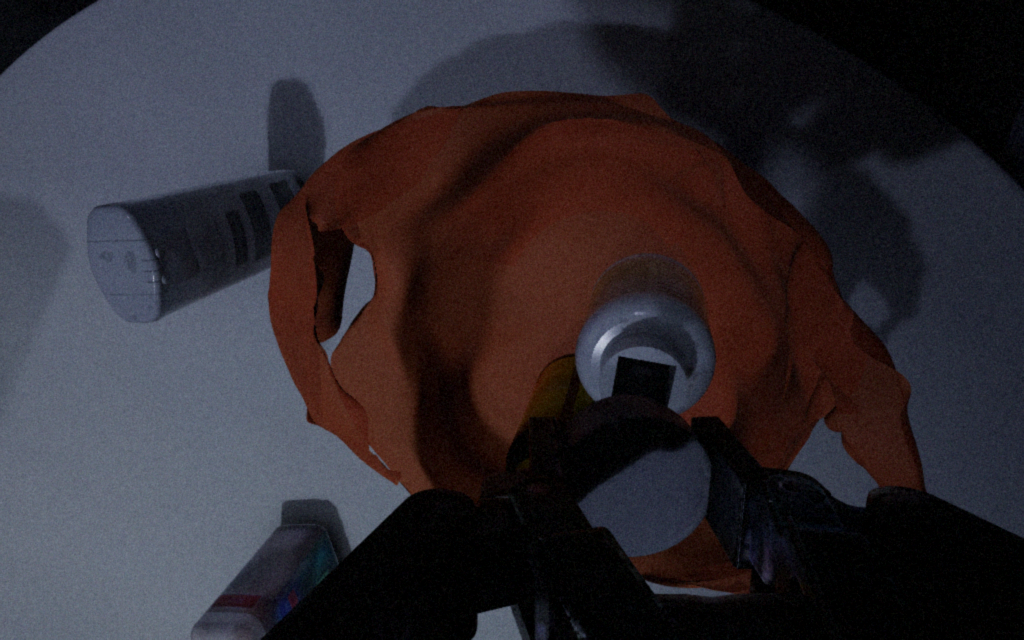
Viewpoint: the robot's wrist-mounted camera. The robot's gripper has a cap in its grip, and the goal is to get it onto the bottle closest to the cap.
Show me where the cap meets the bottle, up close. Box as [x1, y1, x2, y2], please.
[480, 230, 800, 550]
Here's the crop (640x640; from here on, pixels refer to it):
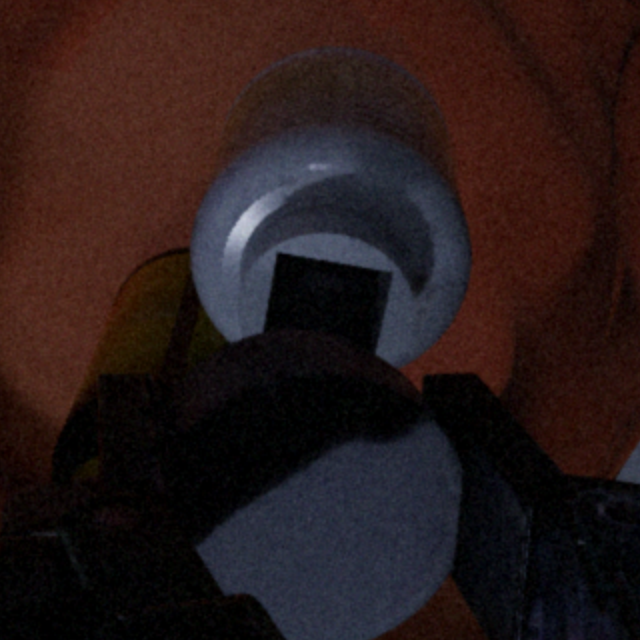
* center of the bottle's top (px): x=324, y=312
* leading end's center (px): x=285, y=453
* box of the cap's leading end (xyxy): [152, 330, 420, 568]
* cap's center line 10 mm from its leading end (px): x=300, y=492
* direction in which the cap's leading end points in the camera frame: [-0.01, -0.29, 0.96]
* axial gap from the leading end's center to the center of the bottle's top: 63.3 mm
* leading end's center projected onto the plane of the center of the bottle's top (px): x=303, y=263
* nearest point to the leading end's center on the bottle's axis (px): x=314, y=517

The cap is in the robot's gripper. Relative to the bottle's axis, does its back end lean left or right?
right

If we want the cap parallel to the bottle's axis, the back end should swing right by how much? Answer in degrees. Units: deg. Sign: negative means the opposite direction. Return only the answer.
-13

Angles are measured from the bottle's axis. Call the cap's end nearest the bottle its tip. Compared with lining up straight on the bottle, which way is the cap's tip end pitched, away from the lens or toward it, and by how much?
Away from the lens, 4°

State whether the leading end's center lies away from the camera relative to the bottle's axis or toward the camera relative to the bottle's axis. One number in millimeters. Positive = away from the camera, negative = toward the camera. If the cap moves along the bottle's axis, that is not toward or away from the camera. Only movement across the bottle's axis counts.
-9.7

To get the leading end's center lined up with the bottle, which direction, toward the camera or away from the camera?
away
